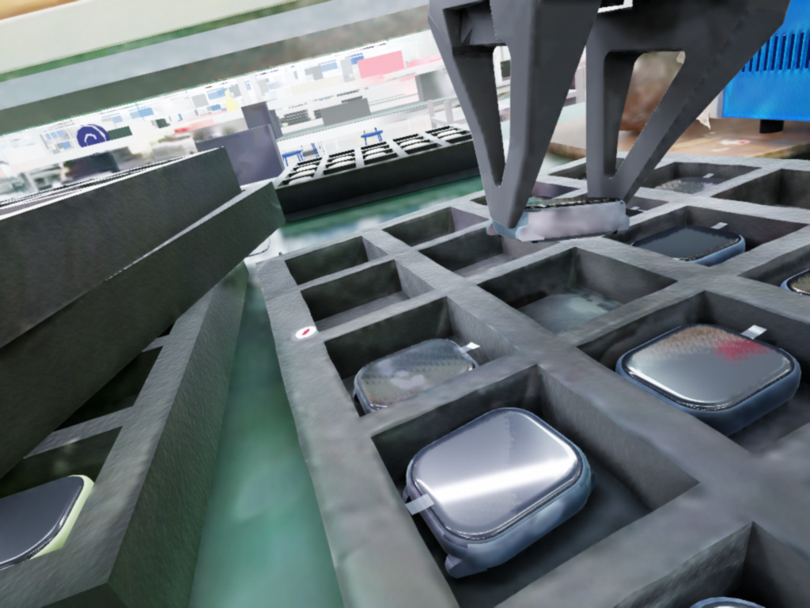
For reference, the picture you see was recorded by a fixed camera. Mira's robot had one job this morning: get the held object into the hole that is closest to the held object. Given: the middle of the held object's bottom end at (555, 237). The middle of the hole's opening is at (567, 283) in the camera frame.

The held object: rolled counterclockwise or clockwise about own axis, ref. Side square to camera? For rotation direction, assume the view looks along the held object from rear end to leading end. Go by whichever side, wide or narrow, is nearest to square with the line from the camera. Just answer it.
Counterclockwise
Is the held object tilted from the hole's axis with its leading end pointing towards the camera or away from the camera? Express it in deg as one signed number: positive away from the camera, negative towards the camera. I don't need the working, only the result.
-13
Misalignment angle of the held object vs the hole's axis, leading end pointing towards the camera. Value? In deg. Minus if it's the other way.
+13
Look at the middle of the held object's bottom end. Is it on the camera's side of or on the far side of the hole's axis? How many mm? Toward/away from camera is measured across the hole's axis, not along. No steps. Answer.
Camera's side, 2.8 mm
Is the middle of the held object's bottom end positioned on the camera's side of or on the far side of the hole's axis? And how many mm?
Camera's side, 2.8 mm
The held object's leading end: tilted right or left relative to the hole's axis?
Left
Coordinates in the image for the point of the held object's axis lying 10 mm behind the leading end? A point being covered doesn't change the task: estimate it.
(555, 211)
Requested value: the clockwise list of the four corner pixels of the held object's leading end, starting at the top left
(493, 238), (572, 229), (624, 235), (534, 246)
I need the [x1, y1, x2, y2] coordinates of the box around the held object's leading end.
[493, 229, 624, 246]
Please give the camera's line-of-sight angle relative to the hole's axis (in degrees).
64°
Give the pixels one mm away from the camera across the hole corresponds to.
1.0
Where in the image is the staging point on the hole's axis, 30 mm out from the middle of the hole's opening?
(562, 215)
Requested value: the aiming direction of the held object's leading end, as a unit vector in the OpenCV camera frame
[0.07, 0.96, 0.26]
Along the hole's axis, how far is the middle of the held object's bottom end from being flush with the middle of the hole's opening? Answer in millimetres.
22.4 mm
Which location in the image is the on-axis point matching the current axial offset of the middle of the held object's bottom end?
(564, 233)
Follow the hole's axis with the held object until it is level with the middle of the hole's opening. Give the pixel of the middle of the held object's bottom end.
(559, 286)
